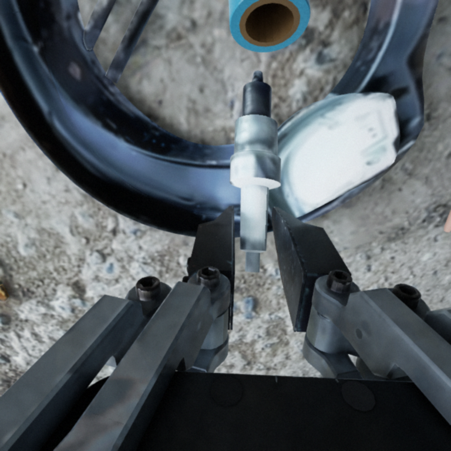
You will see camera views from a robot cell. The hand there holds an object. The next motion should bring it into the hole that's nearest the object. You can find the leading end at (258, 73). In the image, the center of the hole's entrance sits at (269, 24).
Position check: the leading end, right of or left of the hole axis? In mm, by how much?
left, 6 mm
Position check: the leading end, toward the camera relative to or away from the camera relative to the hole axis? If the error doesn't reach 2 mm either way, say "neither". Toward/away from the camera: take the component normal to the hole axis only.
toward
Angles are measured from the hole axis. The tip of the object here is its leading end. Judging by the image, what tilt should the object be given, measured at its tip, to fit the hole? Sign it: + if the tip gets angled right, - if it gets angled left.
-3.8°
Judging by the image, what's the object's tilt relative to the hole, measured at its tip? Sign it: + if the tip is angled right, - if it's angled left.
3.8°
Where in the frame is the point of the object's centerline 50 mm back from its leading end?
(255, 184)
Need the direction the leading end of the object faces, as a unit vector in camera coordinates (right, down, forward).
[0.03, -0.99, 0.10]
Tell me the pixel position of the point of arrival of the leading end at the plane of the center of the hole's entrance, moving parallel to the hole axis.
(255, 15)
